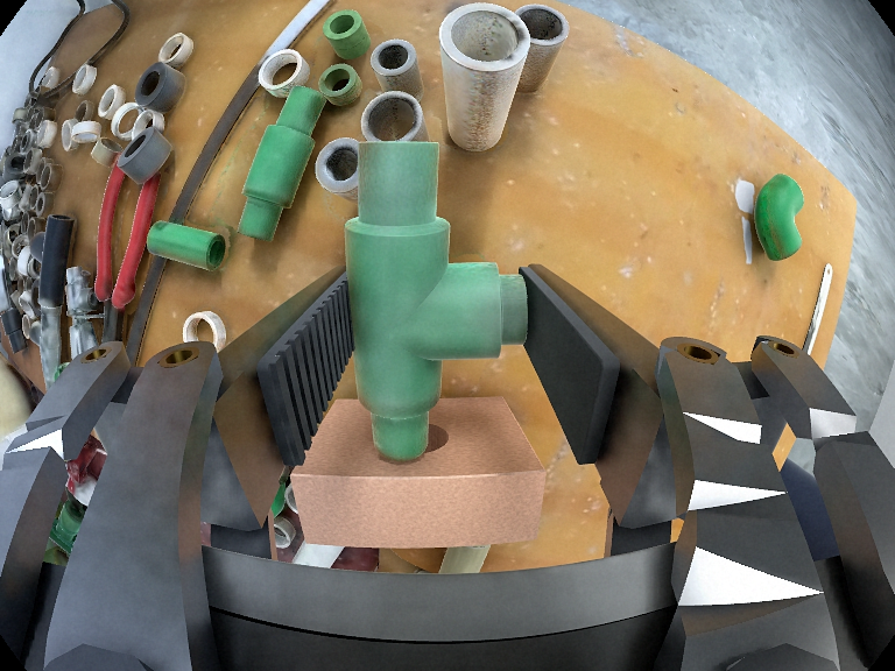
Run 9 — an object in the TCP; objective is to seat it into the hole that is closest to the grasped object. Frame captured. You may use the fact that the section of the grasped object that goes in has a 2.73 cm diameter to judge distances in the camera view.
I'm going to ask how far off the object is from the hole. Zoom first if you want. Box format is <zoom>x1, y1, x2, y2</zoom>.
<zoom>140, 210, 580, 650</zoom>
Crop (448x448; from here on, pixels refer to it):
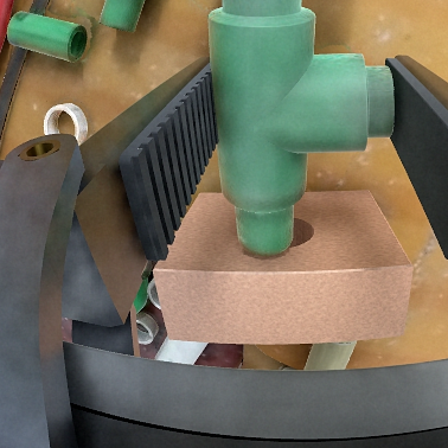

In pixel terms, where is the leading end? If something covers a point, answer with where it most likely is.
[265, 236]

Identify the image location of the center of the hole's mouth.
[277, 231]

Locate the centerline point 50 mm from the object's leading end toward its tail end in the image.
[260, 113]

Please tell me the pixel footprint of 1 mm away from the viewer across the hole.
1.1

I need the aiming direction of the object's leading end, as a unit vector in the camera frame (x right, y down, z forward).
[-0.04, 0.86, 0.50]

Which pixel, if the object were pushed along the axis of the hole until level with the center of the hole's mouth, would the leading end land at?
[266, 249]

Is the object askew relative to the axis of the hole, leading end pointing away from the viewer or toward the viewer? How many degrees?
away, 20 degrees

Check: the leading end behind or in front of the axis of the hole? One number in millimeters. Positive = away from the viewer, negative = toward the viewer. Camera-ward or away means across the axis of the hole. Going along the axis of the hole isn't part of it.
-14.9

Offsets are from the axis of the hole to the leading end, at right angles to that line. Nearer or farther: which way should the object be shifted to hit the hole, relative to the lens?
Farther

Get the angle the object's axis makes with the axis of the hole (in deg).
20 degrees

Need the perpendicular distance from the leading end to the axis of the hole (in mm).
15.6 mm
